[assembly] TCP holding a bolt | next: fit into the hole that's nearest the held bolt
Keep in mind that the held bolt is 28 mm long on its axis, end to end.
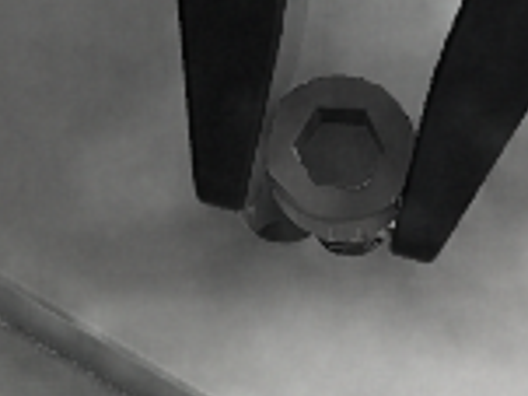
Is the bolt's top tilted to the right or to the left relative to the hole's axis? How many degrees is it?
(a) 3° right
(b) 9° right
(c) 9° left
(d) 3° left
d

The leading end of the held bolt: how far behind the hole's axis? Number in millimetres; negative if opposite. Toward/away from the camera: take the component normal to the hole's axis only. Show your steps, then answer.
Leading end at (351, 218), hole at (283, 203)
Gap along the axis ≈ 9.4 mm
Pushed straight in, it lands at (351, 254)
Its miss has a component of 53.3 px toward the viewer
Scale that way ≈ 8.58 px/mm
Offset = 53.3 / 8.58 = 6.2 mm
So: -6.2

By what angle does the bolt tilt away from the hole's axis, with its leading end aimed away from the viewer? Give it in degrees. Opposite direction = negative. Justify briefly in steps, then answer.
Leading end at (351, 218)
20 mm back along its center line: (343, 171)
If it were straight, that would be at (352, 124)
The difference has a component of 44.4 px toward the viewer
At about 10.13 px/mm, that's 44.4 / 10.13 = 4.4 mm
Its top leans asin(4.4 / 20) = 13° that way, so its leading end points away from the viewer
So: 13
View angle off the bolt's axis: 12°
